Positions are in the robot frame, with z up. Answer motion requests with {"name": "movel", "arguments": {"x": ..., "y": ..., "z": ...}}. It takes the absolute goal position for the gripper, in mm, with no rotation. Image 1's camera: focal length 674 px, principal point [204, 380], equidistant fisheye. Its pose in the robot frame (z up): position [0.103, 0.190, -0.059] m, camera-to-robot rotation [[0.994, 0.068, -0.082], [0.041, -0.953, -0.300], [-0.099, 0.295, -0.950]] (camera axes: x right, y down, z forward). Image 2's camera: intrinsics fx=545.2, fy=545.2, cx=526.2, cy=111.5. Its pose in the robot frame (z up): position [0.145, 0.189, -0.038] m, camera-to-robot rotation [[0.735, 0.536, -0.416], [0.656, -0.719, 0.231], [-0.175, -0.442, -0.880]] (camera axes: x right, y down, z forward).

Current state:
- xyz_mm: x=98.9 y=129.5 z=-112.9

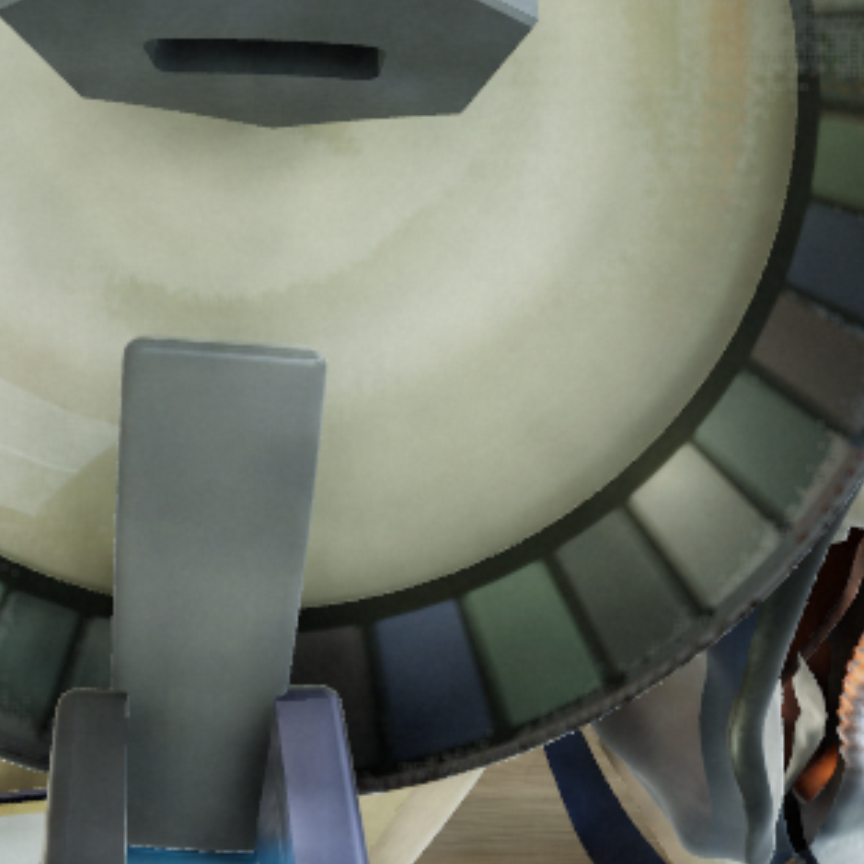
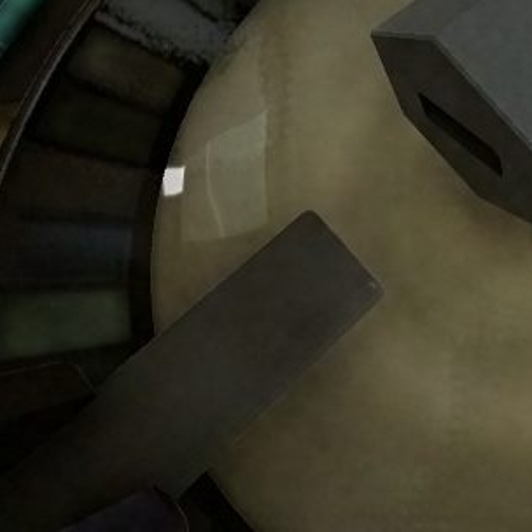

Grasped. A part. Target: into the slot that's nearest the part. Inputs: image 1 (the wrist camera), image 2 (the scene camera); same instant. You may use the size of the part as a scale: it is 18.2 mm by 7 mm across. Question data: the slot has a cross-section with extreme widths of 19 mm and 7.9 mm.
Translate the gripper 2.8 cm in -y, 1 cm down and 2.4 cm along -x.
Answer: {"name": "movel", "arguments": {"x": 74.9, "y": 101.5, "z": -122.9}}
